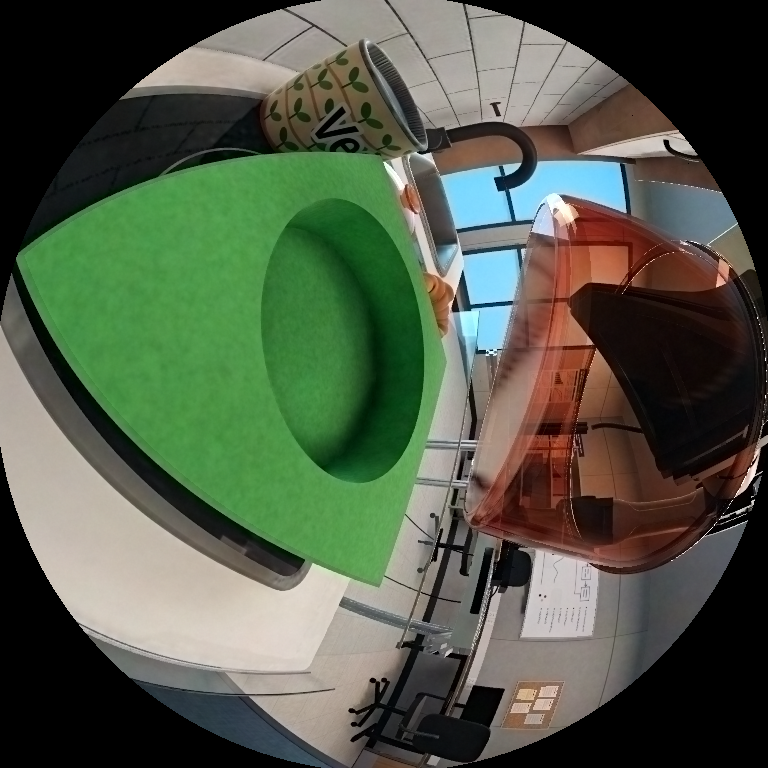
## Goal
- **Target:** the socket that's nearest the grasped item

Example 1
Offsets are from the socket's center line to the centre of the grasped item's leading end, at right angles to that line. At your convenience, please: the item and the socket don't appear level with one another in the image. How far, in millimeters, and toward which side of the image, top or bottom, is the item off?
Toward the bottom, 8.7 mm
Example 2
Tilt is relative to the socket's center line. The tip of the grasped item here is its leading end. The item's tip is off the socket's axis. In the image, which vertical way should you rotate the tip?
Down
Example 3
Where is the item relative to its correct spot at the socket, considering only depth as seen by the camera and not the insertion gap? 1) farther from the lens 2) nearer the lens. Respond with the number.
2
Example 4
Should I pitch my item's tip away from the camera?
Yes.
